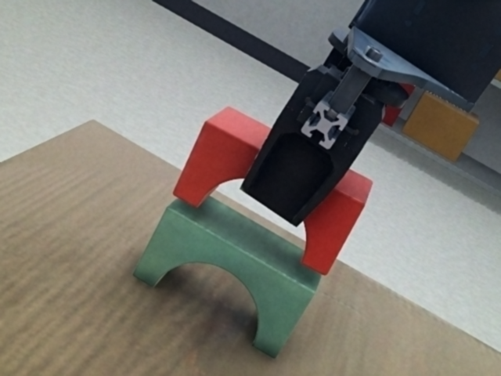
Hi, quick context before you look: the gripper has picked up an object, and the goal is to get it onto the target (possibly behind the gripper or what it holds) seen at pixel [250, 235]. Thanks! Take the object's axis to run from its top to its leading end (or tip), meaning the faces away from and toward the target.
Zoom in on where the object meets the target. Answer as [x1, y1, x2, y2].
[130, 60, 400, 330]
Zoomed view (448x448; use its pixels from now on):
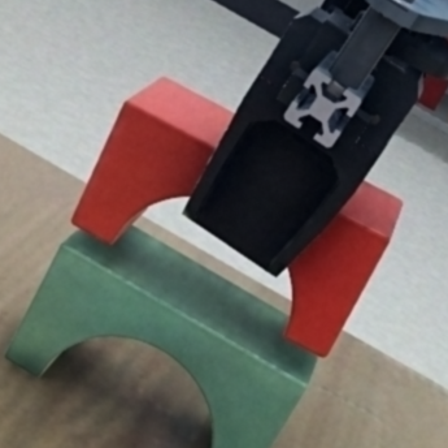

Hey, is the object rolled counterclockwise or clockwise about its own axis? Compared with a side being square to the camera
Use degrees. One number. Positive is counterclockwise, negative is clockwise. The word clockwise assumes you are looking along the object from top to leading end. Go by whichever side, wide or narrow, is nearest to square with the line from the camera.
-4

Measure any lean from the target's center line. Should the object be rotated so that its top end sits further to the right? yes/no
yes
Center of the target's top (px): [199, 291]
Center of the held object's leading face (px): [211, 270]
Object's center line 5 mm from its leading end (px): [221, 250]
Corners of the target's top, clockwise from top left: [59, 241], [101, 204], [328, 336], [309, 387]
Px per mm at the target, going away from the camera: 1.7
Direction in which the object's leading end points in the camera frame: [-0.41, 0.85, 0.34]
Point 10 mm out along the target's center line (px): [220, 253]
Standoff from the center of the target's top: 5.7 mm
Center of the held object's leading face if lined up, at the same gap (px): [211, 269]
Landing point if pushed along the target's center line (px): [199, 291]
